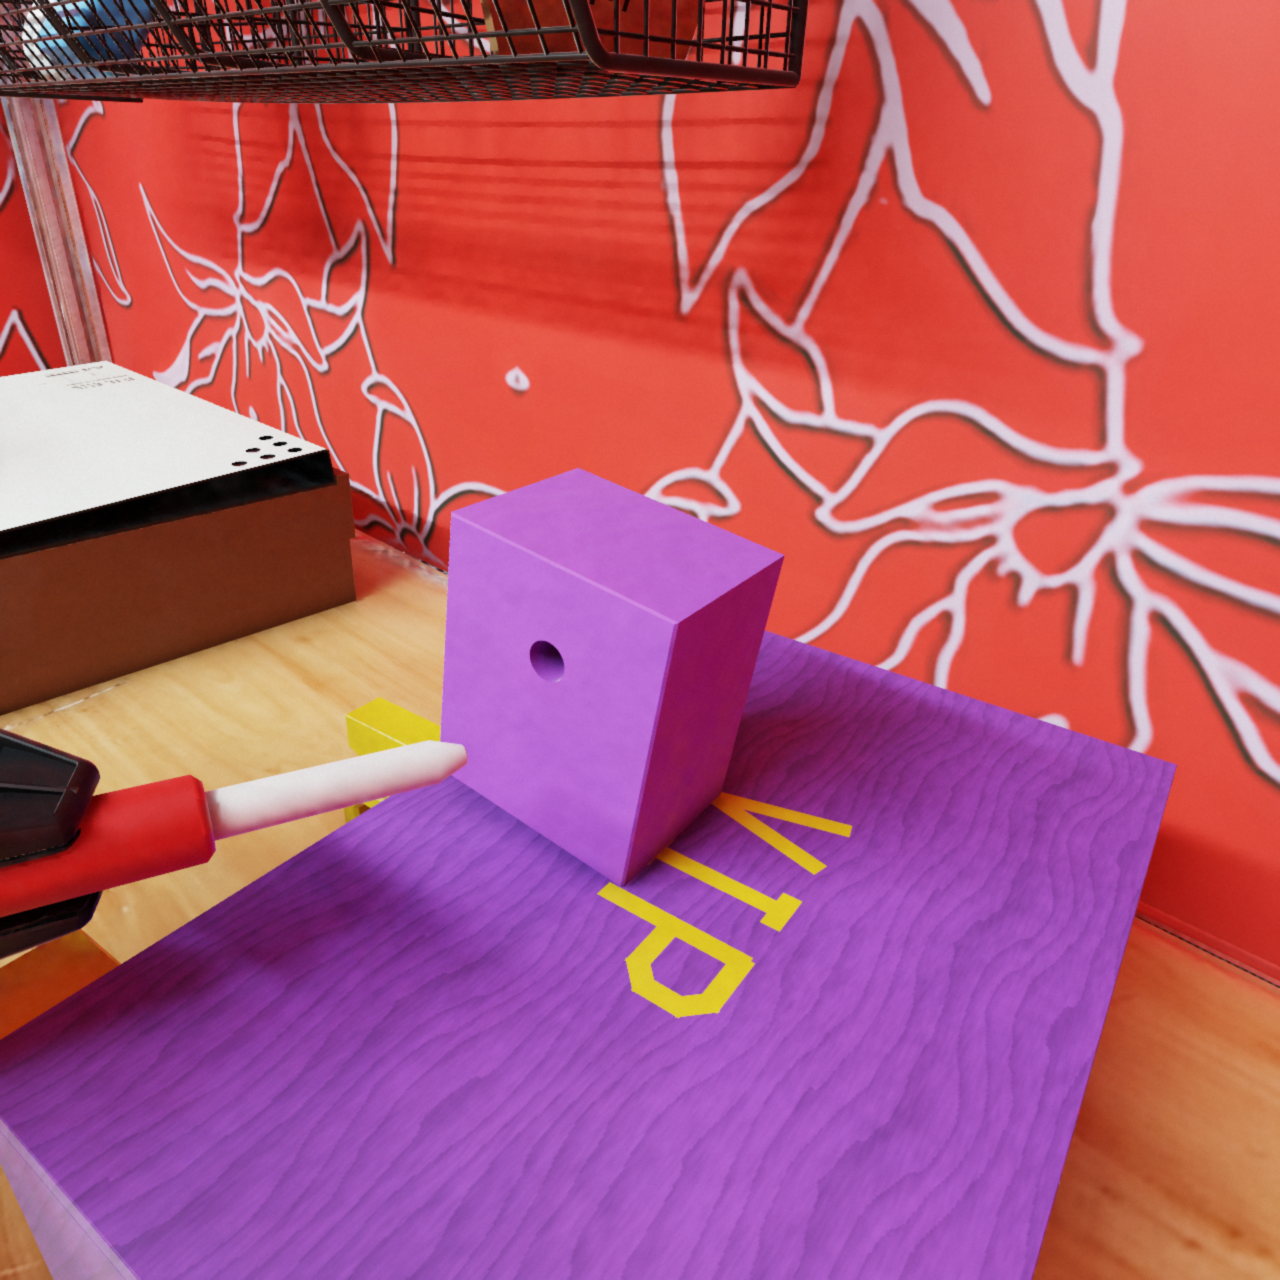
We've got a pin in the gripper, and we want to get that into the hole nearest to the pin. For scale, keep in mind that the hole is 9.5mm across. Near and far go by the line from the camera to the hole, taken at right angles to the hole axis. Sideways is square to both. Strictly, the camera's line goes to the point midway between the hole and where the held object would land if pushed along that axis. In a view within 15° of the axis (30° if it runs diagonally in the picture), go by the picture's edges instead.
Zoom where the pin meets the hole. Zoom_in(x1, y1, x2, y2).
zoom_in(290, 590, 660, 960)
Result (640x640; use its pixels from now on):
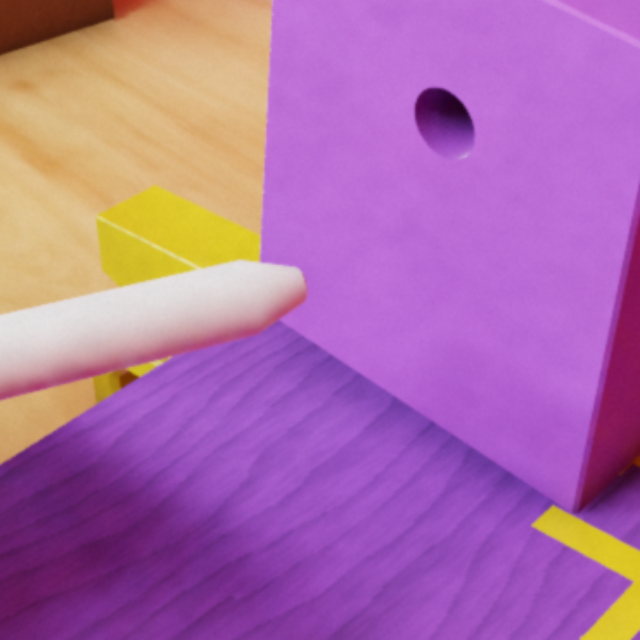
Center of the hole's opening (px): [444, 123]
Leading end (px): [302, 284]
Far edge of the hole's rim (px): [422, 137]
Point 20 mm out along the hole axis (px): [328, 190]
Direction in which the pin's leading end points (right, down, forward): [0.86, -0.17, 0.49]
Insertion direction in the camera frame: [0.57, -0.36, 0.74]
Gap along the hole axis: 31 mm
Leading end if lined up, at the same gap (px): [258, 231]
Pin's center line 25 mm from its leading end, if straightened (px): [112, 403]
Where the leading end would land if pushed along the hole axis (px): [483, 169]
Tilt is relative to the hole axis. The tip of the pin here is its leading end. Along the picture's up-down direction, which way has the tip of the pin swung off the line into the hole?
Downward
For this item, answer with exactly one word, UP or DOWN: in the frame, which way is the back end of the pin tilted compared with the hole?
UP
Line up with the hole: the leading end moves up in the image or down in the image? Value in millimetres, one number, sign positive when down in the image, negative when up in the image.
-7
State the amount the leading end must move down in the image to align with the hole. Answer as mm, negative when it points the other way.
-7
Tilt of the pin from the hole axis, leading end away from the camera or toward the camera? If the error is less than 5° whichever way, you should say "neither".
Toward
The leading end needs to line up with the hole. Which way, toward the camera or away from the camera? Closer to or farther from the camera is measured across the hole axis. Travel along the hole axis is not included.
Away
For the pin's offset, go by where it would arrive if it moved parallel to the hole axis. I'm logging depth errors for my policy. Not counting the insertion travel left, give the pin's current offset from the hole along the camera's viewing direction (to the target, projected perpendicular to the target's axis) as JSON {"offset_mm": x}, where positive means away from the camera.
{"offset_mm": -2}
